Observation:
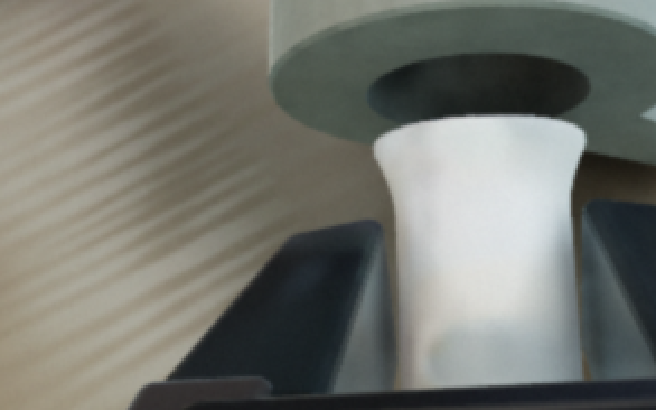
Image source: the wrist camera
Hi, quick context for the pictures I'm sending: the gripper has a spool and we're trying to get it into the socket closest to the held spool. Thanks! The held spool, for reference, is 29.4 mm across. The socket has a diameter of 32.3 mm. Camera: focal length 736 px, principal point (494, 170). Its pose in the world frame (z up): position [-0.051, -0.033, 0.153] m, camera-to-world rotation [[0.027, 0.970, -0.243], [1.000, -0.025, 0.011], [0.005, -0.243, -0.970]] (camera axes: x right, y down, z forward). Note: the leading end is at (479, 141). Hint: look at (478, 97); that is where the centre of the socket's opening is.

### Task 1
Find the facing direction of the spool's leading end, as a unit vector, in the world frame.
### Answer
[-1.00, -0.03, 0.06]
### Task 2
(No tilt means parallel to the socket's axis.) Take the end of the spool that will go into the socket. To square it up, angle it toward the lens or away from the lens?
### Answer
Away from the lens
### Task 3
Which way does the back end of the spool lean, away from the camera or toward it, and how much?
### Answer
Away from the camera, 4 degrees.
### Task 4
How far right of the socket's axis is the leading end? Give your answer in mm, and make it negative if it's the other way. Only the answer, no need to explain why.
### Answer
0
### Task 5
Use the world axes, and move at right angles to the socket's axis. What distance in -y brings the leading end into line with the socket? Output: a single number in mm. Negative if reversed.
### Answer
0
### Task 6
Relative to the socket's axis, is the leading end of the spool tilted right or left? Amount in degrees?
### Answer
0 deg
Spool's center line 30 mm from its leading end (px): (491, 361)
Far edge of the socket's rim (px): (480, 130)
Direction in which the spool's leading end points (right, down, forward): [-0.05, -0.98, 0.18]
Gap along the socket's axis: 7 mm
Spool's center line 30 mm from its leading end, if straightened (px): (491, 362)
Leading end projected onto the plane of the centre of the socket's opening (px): (476, 93)
